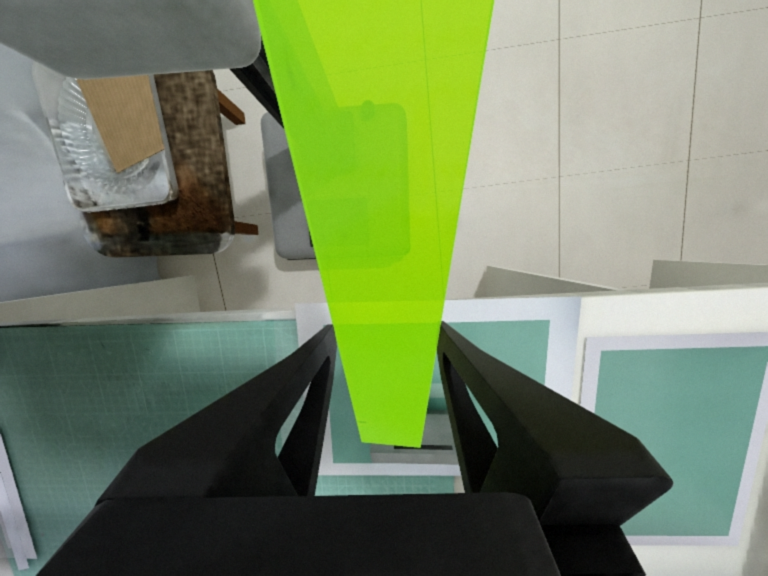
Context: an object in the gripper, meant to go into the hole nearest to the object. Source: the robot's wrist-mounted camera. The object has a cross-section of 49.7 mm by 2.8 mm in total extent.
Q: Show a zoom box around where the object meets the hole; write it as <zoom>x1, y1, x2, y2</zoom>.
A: <zoom>280, 290, 470, 480</zoom>
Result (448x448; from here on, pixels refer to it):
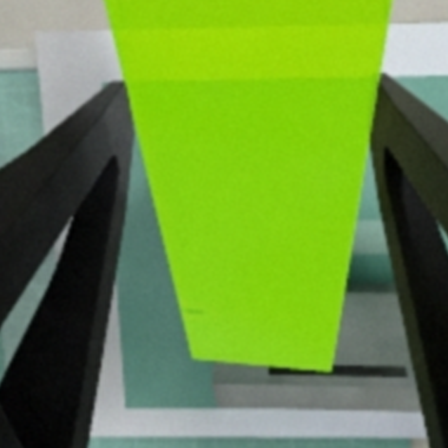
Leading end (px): [261, 361]
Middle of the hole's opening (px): [336, 370]
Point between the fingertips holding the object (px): [249, 99]
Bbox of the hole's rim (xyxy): [268, 363, 407, 377]
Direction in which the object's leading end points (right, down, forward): [0.03, 0.77, 0.63]
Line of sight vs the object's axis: 18°
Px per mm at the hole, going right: 2.8
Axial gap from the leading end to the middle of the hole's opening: 8.5 mm
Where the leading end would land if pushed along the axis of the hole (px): [261, 369]

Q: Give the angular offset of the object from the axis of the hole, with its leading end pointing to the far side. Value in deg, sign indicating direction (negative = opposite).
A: -1

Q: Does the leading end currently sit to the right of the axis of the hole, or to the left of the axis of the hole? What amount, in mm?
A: 27.3 mm left

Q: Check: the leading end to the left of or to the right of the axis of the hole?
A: Left

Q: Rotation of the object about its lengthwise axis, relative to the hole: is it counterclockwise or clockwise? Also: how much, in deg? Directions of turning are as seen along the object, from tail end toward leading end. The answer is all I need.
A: 4° clockwise
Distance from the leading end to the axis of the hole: 27.5 mm
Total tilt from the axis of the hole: 1°
